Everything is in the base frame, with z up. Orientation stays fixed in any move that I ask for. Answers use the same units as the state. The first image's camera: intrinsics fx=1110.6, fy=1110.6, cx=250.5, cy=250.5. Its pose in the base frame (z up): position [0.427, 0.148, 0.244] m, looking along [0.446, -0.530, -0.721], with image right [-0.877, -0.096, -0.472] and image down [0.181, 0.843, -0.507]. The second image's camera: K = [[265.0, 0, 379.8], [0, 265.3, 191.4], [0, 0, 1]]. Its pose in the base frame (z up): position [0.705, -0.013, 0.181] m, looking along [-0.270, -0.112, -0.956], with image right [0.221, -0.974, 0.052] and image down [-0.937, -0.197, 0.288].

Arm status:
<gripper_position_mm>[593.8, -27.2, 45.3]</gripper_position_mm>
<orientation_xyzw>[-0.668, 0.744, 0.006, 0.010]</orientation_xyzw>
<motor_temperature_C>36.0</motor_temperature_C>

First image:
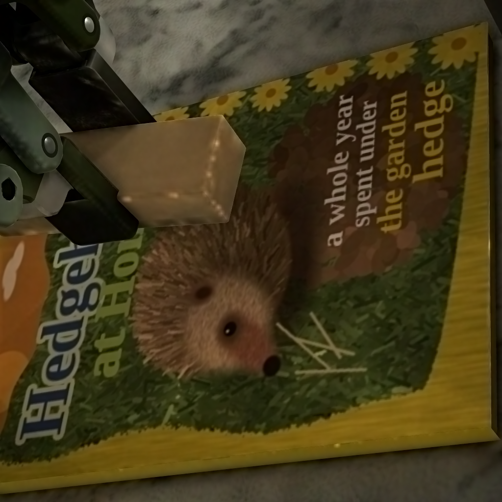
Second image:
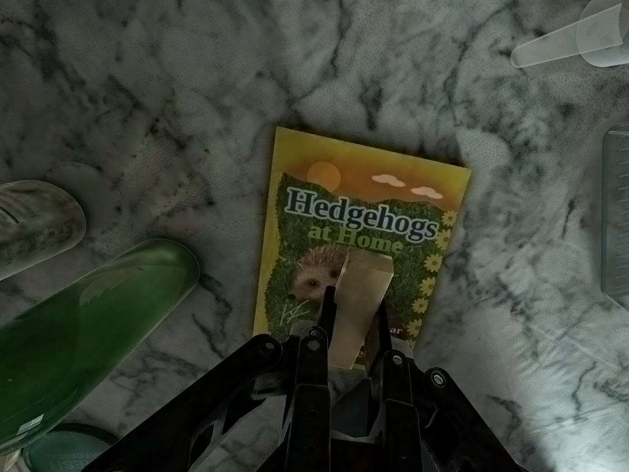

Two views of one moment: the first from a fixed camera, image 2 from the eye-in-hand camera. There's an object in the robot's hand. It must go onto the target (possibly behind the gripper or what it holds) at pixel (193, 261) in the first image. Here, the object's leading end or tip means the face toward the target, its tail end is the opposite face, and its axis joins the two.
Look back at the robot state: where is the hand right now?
[593.8, -27.2, 45.3]
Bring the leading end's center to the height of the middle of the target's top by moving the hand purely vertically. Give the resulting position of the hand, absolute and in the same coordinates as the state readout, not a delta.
[593.8, -27.2, 9.7]
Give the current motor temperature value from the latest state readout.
36.0 C
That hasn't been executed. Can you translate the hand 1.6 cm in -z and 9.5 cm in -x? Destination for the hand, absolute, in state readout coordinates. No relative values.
[498.8, -27.2, 29.3]
